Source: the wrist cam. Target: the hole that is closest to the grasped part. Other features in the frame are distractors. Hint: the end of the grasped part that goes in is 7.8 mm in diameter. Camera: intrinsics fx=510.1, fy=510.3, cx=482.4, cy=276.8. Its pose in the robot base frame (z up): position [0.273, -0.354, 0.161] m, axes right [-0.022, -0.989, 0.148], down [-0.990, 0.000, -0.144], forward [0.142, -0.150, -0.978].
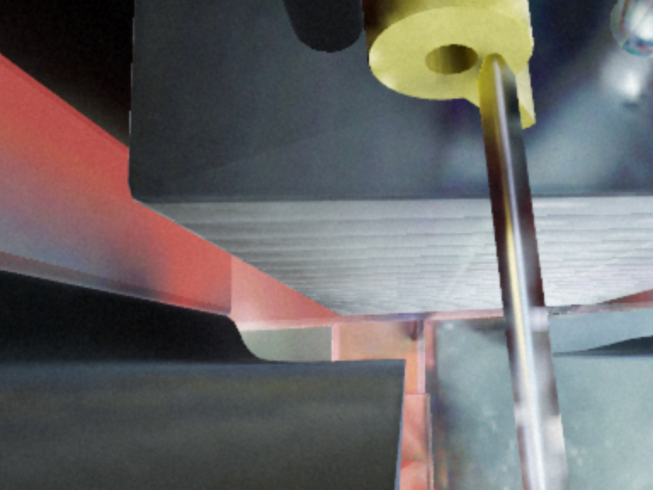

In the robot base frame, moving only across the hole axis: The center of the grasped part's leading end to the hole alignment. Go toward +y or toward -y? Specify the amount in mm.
8 mm +y

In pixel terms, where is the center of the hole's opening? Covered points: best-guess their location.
[451, 60]

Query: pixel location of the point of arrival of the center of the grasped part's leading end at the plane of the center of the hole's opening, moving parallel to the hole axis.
[492, 54]

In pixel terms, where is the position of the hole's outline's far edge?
[454, 74]

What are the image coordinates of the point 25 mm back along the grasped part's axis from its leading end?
[507, 172]

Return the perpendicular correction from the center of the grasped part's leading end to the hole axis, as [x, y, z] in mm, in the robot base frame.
[-0.8, 8.4, -1.9]

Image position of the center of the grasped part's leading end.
[493, 59]

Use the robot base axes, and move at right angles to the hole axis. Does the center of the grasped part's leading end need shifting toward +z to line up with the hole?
no

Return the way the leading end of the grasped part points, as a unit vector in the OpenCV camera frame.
[-0.10, -0.97, 0.21]

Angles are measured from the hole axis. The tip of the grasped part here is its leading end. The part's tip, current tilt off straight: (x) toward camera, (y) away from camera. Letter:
y

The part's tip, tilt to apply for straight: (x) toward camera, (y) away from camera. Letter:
x

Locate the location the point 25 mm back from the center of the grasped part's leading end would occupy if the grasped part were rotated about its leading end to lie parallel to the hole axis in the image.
[507, 176]

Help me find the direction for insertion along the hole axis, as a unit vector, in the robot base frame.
[1.00, 0.09, 0.00]

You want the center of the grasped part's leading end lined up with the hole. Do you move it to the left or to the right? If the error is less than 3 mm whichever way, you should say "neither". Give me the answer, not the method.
left

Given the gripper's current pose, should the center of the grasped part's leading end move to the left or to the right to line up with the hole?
left
